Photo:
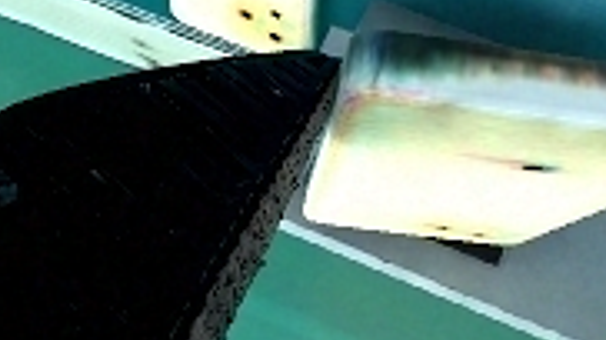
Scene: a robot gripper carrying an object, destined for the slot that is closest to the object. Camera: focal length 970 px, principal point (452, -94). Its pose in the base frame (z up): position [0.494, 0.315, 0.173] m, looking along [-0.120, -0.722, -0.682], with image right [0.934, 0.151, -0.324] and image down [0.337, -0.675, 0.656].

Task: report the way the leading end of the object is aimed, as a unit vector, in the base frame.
[-0.14, -0.95, -0.29]

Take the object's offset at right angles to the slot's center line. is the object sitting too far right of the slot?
yes

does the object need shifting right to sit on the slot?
no

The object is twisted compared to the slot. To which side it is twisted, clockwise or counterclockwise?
Counterclockwise

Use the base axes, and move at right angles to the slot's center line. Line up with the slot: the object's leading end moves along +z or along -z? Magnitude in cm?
-z, 0.2 cm

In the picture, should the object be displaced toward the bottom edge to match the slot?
No

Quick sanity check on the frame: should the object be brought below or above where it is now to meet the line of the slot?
Above

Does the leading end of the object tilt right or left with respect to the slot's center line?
left

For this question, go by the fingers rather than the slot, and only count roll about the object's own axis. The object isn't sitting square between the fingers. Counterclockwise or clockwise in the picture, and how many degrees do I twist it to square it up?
Clockwise, 12°

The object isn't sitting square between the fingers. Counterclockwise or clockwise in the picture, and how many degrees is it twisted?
Counterclockwise, 12°

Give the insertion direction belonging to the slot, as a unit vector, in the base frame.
[0.00, -0.95, -0.32]
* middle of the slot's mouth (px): (406, 208)
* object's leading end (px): (412, 216)
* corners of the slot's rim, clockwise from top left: (316, 151), (514, 231), (501, 268), (300, 186)
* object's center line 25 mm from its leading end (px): (429, 201)
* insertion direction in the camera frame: [-0.04, 0.43, 0.90]
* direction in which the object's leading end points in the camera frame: [-0.18, 0.41, 0.90]
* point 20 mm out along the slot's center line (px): (406, 194)

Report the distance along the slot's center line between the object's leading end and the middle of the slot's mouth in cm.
Can't tell exactly when looking along the axis: about 0 to 2.2 cm. A side view would help.
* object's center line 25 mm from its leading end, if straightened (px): (412, 198)
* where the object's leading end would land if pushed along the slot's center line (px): (412, 220)
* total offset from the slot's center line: 0.3 cm
